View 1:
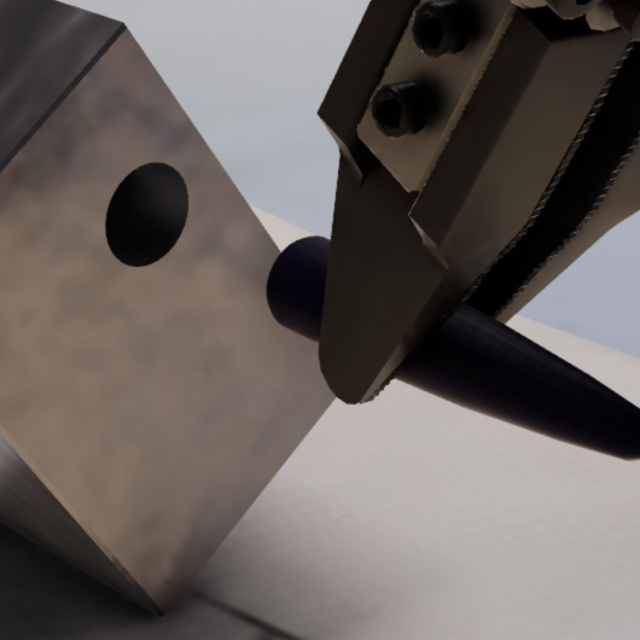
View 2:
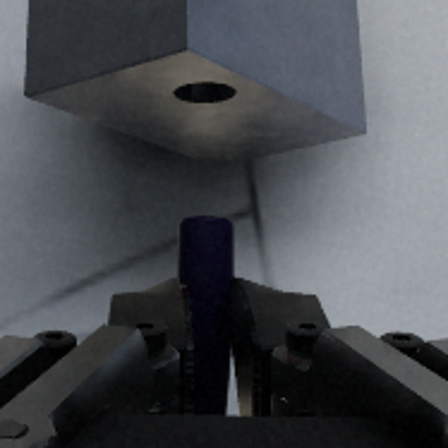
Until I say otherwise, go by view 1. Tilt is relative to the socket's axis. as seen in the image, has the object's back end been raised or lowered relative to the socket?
it's been lowered.

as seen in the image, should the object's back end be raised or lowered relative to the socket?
it should be raised.

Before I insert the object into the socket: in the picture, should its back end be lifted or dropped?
Lifted
